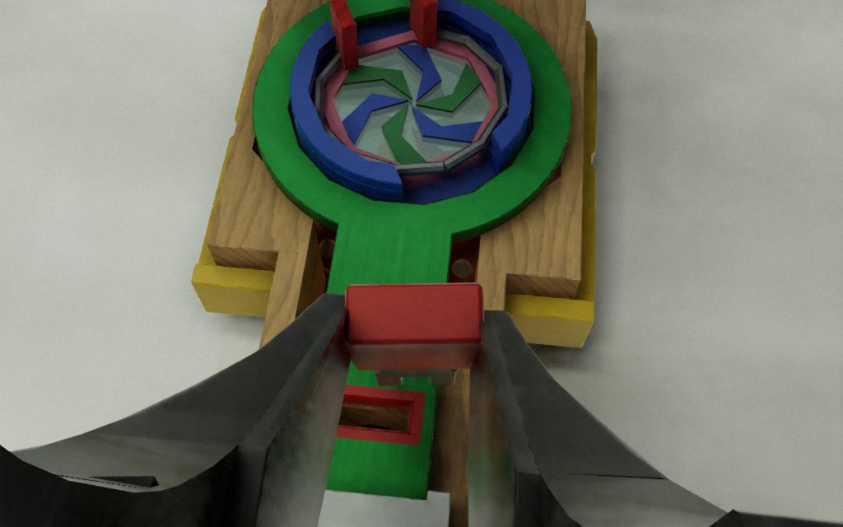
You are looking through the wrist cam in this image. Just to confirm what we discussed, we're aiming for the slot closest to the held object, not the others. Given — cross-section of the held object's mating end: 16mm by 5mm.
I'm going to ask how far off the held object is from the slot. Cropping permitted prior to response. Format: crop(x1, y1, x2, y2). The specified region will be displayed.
crop(270, 190, 540, 460)
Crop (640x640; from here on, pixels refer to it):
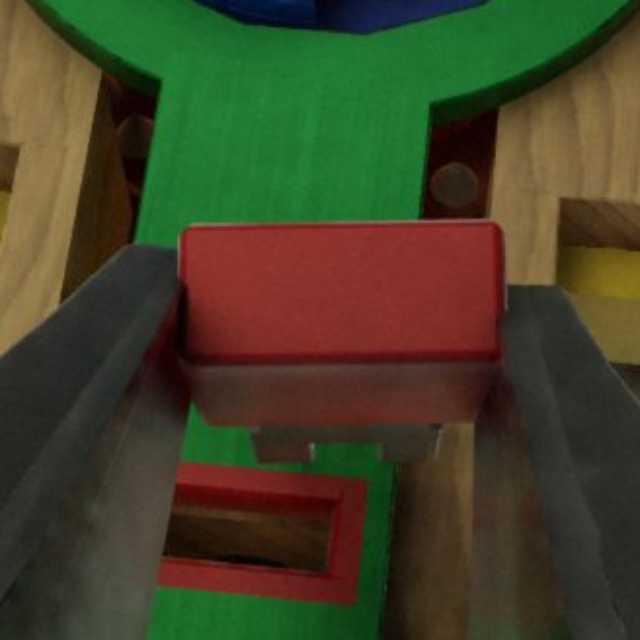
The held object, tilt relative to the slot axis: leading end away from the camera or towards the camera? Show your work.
If it were straight, the held object would be seen about 20° from end-on
It's seen about 11° from end-on
Its upper end leans 20 - 11 = 9° towards the camera, so its leading end points away from the camera
So: away
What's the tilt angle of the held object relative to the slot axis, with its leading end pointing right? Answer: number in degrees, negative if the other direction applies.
1
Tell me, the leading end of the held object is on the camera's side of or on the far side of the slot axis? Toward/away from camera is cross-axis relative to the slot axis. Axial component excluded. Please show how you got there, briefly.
Leading end at (346, 443), slot at (237, 529)
Gap along the axis ≈ 6.1 mm
Pushed straight in, it lands at (346, 465)
Its miss has a component of 54.0 px away from the camera
Scale that way ≈ 10.38 px/mm
Offset = 54.0 / 10.38 = 5.2 mm
So: far side
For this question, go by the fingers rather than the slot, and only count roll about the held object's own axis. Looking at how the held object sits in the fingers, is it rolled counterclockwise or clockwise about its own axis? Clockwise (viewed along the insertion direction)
counterclockwise
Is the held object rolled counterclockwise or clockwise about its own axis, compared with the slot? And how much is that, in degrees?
counterclockwise, 7°
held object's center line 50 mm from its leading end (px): (342, 297)
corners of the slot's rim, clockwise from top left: (147, 485), (335, 504), (328, 573), (137, 554)
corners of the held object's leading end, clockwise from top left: (266, 426), (425, 423), (426, 460), (266, 463)
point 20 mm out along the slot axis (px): (225, 454)
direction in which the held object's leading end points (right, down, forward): [0.00, 0.32, 0.95]
